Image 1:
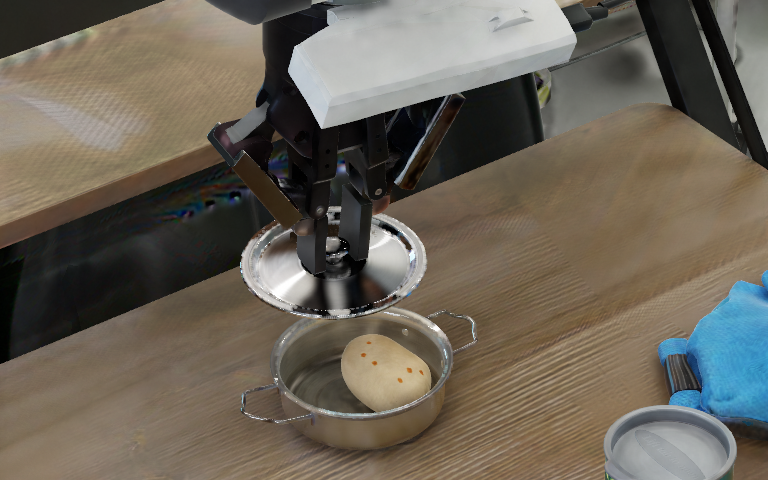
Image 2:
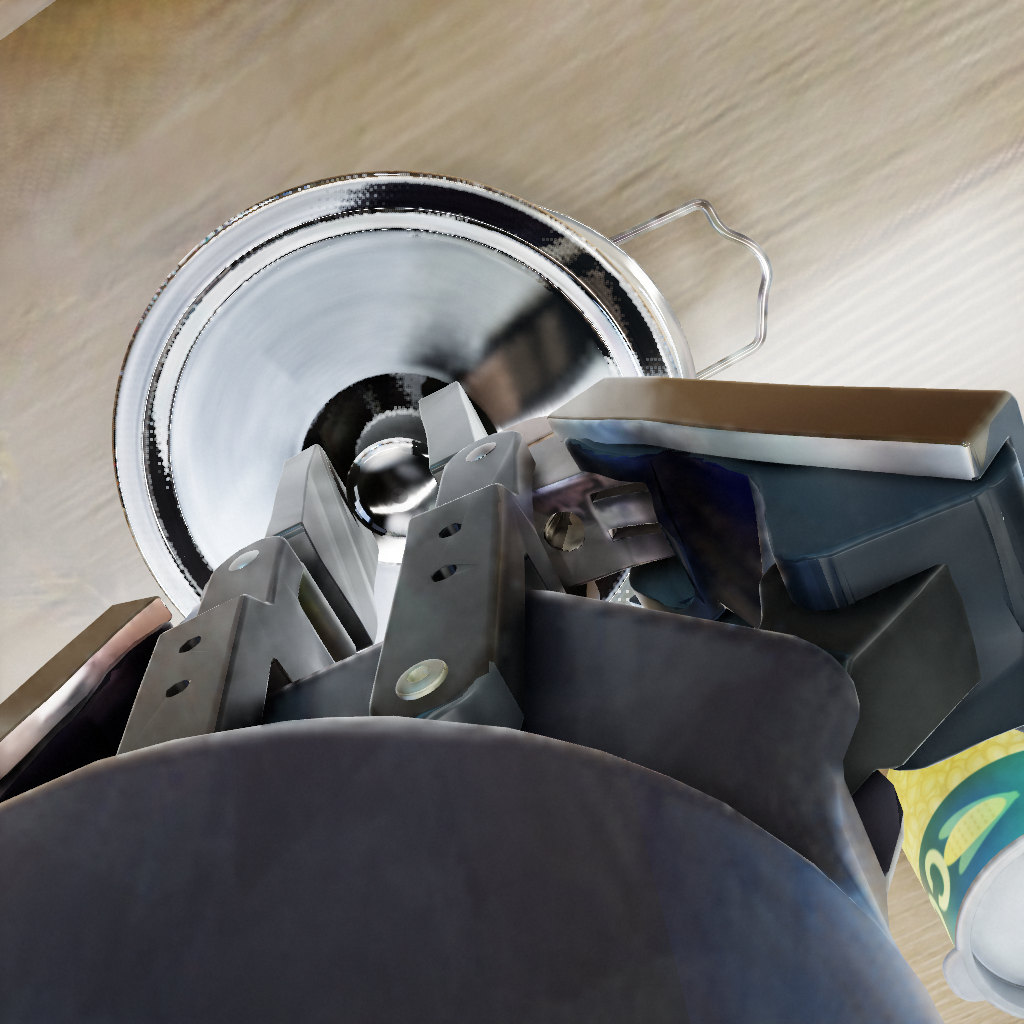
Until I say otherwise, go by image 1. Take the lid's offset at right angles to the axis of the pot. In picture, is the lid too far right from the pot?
No
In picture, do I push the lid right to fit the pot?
Yes
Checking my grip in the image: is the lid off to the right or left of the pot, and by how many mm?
Left, 12.6 mm
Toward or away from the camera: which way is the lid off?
Away from the camera
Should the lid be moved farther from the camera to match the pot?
No
